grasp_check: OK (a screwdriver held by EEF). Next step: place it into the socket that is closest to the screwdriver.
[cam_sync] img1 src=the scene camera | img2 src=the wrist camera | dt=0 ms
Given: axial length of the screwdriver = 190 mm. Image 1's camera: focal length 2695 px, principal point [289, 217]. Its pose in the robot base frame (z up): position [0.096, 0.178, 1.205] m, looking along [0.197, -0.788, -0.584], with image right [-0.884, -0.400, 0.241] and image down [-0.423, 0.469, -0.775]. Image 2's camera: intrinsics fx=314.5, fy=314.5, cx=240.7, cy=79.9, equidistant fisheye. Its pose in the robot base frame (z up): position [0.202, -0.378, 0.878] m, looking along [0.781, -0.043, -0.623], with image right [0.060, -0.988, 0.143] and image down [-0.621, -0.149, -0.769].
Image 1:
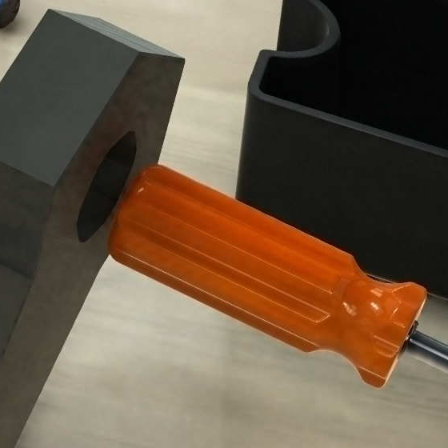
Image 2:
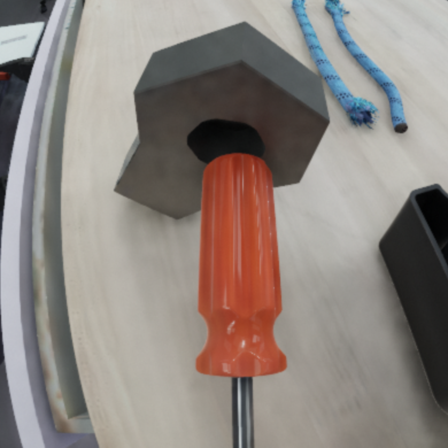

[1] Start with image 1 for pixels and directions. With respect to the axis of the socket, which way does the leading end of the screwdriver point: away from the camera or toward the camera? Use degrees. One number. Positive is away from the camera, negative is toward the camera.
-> -6

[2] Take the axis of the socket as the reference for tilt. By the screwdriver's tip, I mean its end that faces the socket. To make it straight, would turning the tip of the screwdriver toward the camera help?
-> No

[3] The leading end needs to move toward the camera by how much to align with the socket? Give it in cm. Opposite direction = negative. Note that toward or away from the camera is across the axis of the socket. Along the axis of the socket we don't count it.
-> 1.01

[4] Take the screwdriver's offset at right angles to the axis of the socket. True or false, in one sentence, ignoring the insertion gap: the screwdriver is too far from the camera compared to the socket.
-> True, it is too far from the camera.
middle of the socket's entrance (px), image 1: [107, 186]
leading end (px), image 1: [124, 205]
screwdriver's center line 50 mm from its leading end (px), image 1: [288, 284]
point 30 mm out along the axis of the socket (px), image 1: [204, 233]
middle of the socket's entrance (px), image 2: [225, 146]
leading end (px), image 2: [237, 166]
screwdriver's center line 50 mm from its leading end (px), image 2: [239, 280]
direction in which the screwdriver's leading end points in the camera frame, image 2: [-0.02, -0.68, 0.73]
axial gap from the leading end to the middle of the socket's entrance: 0.41 cm
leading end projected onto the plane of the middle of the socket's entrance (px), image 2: [238, 159]
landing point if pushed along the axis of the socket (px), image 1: [111, 199]
